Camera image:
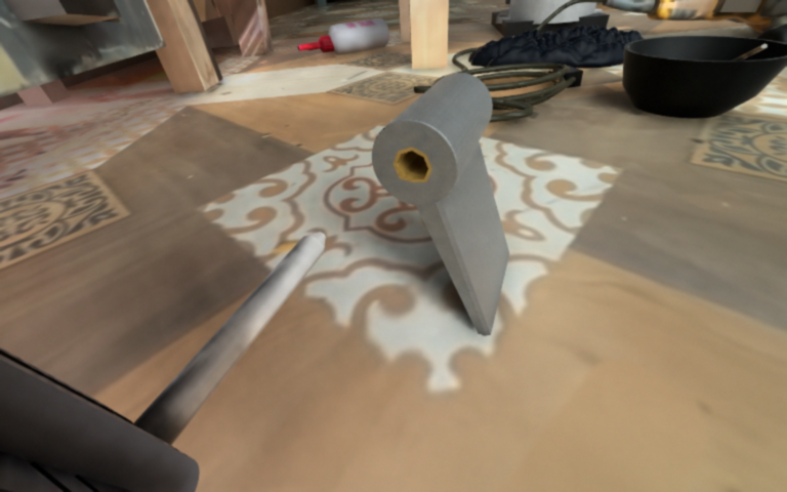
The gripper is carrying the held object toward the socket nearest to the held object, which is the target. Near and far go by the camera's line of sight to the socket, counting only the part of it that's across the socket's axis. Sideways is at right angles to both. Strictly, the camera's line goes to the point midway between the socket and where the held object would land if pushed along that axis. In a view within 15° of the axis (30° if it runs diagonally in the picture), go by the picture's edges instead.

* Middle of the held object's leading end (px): (321, 235)
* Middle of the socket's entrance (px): (412, 166)
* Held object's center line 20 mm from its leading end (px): (258, 309)
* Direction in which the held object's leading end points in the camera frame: [0.39, -0.65, 0.65]
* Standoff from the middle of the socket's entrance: 28.8 mm
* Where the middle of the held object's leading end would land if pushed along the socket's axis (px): (379, 172)
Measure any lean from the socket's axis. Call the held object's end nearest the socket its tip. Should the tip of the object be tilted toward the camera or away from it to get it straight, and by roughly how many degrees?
Away from the camera, 2°
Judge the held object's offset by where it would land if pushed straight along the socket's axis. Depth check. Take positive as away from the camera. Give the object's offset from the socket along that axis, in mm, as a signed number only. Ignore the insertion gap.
+8.5
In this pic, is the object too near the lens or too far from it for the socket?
Too far
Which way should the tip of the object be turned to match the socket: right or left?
Right
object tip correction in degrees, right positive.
2
